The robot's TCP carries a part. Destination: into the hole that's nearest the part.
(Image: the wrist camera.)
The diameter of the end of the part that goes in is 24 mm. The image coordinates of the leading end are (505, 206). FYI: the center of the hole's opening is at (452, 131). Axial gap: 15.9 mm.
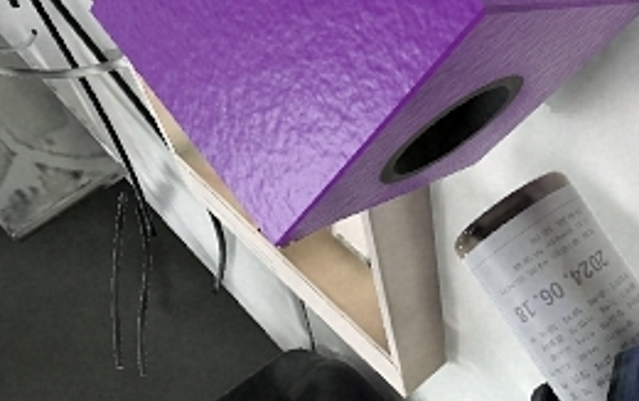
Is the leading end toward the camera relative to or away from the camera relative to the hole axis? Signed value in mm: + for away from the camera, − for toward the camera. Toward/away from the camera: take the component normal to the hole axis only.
-3
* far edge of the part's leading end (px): (510, 212)
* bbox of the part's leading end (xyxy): [450, 166, 559, 244]
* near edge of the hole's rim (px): (442, 117)
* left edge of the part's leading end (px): (451, 244)
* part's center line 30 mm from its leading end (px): (601, 345)
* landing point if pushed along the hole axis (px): (450, 129)
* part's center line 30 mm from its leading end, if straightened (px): (602, 342)
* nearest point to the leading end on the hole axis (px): (506, 207)
